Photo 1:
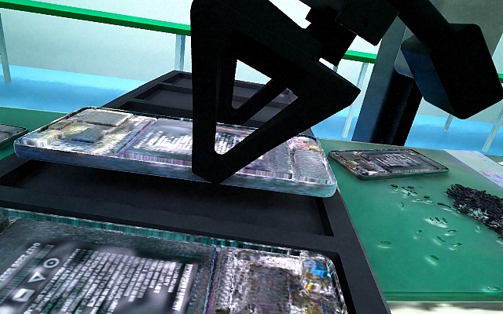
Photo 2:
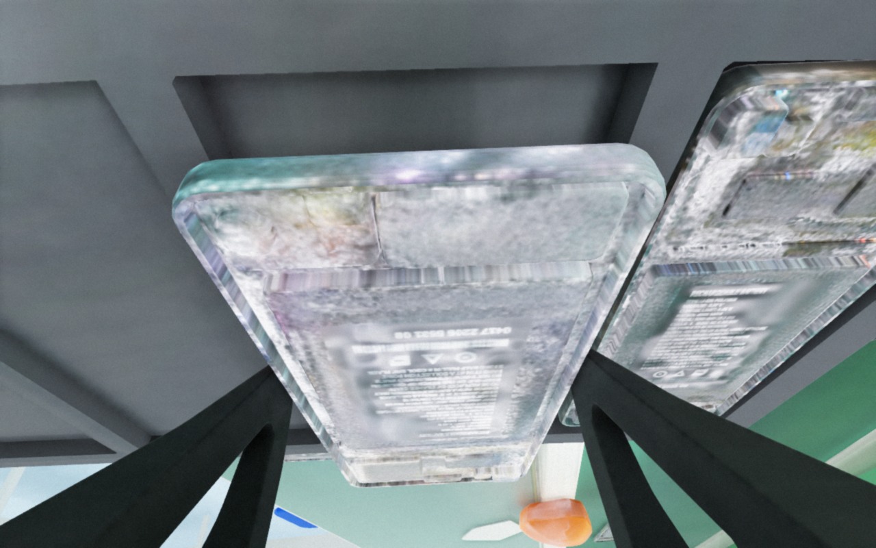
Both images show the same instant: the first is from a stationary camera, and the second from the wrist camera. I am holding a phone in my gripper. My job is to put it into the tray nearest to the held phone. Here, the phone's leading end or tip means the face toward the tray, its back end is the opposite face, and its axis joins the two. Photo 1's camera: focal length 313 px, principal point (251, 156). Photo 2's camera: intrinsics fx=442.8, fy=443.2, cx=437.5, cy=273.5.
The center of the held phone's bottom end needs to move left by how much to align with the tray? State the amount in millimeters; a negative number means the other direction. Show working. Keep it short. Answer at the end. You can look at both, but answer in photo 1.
Leading end at (190, 150), tray at (182, 174)
Gap along the axis ≈ 18.1 mm
Pushed straight in, it lands at (188, 176)
Its miss has a component of 5.4 px right
Scale that way ≈ 1.61 px/mm
Offset = 5.4 / 1.61 = 3.4 mm
Final answer: 3.4
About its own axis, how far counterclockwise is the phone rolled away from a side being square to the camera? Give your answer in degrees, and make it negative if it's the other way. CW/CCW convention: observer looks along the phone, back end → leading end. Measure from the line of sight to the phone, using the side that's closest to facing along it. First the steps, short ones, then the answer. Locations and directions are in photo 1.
Across its leading end, its midline runs from (54, 132) to (324, 167)
Square to the camera, that would run from (39, 142) to (317, 156)
So it's rolled about 11° clockwise
Final answer: -11
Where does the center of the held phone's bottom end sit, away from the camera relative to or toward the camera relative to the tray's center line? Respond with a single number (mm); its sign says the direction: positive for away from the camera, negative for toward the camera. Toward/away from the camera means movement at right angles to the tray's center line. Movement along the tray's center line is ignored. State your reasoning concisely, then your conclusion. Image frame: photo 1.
Photo 1: leading end at (190, 150), tray at (182, 174)
Photo 2: leading end at (432, 385), tray at (428, 339)
Let g be the gap along the axis, d the offset away from photo 1's camera, and s the offset to the right in photo 1
s ≈ 3.4 mm
In photo 1 it looks 15.2 mm out along the axis: 0.88 g + 0.48 d = 15.2
In photo 2 it looks 0.6 mm across the axis (right is positive): -0.98 d - 0.21 s = 0.6
Solving: g = 18.0 mm, d = -1.3 mm
Final answer: -1.3
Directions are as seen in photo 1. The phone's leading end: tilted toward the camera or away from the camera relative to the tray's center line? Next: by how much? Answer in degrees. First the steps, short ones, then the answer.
If it were straight, the phone would be seen about 66° from end-on
It's seen about 66° from end-on
Its back end leans 66 - 66 = 0°
Final answer: 0°
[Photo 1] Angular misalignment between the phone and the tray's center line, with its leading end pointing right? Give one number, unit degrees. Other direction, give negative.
1
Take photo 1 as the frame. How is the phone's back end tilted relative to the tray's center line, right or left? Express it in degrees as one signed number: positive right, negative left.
-1
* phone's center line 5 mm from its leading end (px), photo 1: (190, 142)
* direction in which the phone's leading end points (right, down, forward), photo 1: [-0.13, 0.90, 0.41]
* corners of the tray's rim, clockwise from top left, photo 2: (169, 73), (655, 58), (520, 434), (345, 442)
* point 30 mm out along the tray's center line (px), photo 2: (432, 430)
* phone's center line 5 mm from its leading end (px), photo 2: (433, 401)
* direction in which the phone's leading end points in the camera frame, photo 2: [-0.05, -0.78, 0.63]
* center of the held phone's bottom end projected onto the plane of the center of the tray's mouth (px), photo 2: (430, 333)
